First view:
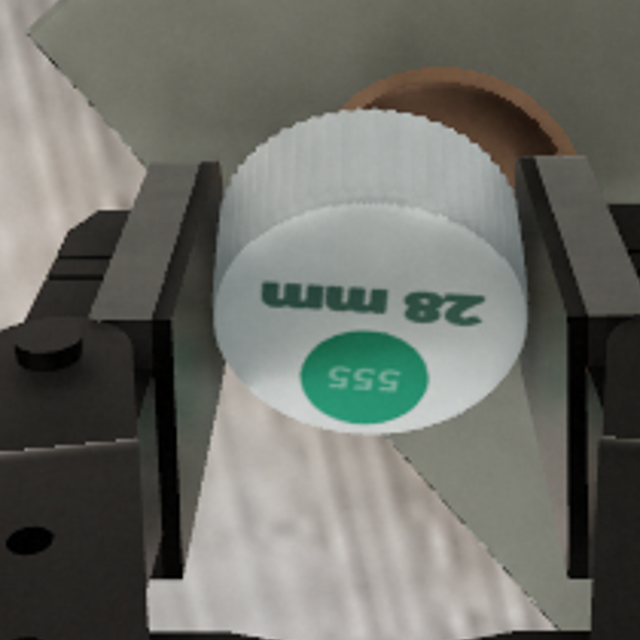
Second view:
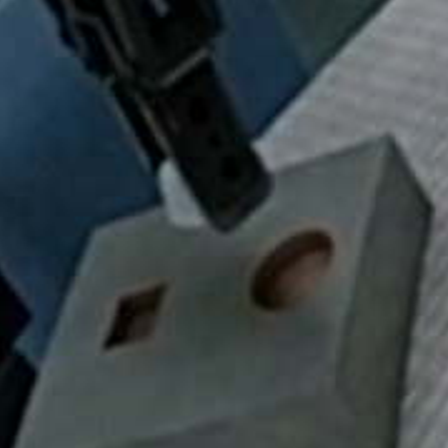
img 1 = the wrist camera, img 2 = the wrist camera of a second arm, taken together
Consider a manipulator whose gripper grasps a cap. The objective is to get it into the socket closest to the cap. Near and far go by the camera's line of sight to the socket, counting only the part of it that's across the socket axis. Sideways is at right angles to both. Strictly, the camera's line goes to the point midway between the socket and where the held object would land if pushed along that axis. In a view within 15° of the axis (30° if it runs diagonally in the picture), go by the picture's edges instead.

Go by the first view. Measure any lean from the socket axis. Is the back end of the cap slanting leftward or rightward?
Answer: It slants rightward.
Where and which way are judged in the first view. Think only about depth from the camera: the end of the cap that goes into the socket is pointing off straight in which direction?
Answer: Toward the camera
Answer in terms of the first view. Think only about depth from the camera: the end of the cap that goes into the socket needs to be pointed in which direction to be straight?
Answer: Away from the camera
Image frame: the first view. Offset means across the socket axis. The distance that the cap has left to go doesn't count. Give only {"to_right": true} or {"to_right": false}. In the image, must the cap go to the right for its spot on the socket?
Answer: {"to_right": true}
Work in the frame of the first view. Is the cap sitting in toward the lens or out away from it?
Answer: in
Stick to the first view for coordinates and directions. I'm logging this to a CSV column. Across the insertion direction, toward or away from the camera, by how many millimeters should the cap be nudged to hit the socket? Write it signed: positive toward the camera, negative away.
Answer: -7.3
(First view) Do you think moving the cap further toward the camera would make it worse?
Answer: Yes
